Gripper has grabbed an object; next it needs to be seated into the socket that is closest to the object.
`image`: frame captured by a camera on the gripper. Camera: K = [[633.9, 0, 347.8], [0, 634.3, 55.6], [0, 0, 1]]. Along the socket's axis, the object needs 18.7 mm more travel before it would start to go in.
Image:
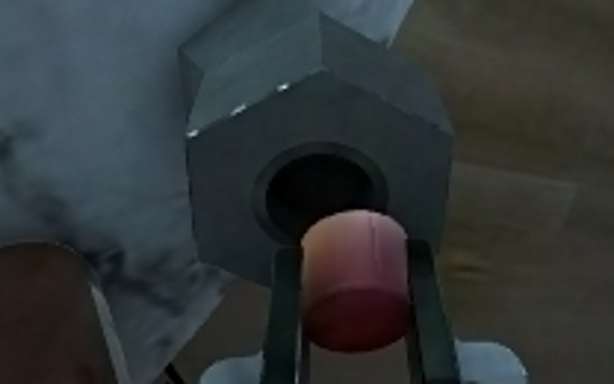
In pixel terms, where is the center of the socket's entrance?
(320, 200)
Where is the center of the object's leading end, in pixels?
(353, 246)
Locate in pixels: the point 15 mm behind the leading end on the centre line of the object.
(358, 304)
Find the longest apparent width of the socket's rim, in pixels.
110 px
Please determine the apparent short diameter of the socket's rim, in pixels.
89 px
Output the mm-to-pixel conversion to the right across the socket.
3.9
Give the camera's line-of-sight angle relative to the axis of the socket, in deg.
37.9°
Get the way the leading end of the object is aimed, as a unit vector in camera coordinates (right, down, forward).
[-0.06, -0.58, 0.81]
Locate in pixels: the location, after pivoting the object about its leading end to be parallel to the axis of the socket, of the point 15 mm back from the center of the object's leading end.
(358, 295)
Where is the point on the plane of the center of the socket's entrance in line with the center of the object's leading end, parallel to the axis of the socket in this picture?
(348, 196)
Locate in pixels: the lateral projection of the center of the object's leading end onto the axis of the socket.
(322, 250)
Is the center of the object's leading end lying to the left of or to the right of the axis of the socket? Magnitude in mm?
right, 7.4 mm
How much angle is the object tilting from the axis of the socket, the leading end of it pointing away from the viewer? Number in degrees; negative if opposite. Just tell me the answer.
-10.4
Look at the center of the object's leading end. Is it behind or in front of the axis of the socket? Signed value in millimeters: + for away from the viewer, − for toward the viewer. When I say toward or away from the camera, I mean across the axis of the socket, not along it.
-0.6
